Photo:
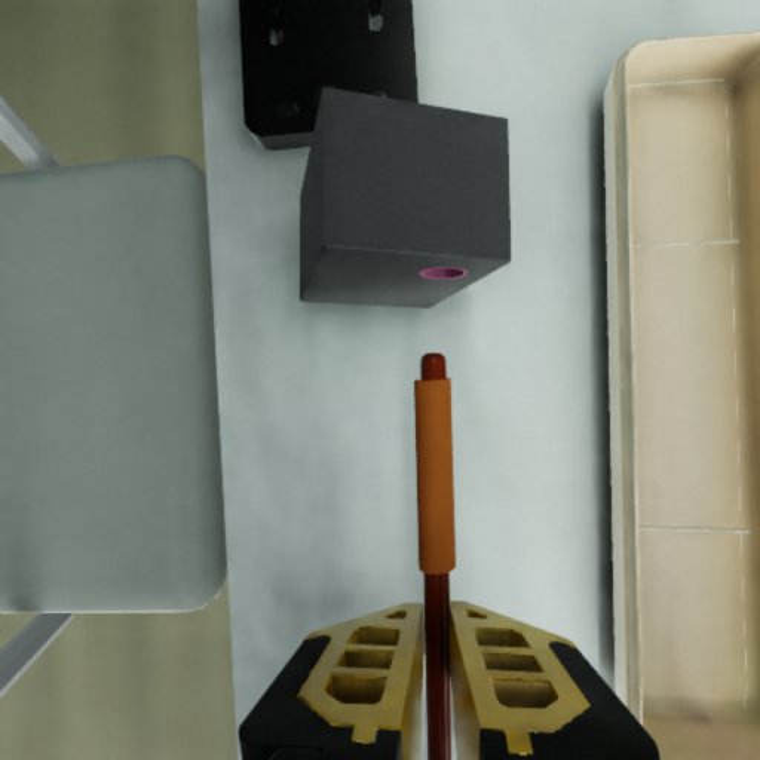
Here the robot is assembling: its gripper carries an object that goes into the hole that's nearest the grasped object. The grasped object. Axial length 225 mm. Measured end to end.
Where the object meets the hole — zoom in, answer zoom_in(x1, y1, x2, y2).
zoom_in(240, 200, 500, 460)
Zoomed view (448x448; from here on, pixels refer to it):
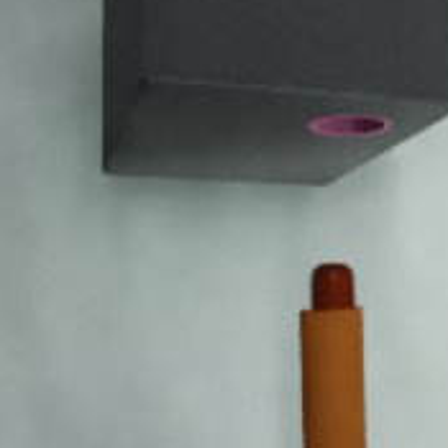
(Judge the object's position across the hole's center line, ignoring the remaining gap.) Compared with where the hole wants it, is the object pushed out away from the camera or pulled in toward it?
Pulled in
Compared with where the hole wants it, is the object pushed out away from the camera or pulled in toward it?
Pulled in
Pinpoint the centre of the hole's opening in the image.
(349, 126)
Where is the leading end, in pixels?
(331, 263)
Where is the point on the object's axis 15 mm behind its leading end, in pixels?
(333, 355)
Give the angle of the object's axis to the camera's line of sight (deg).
86.8
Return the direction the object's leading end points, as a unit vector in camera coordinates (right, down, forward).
[-0.02, -1.00, 0.00]
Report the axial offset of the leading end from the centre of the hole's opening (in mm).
23.4
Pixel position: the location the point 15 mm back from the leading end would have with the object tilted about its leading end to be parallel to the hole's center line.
(333, 355)
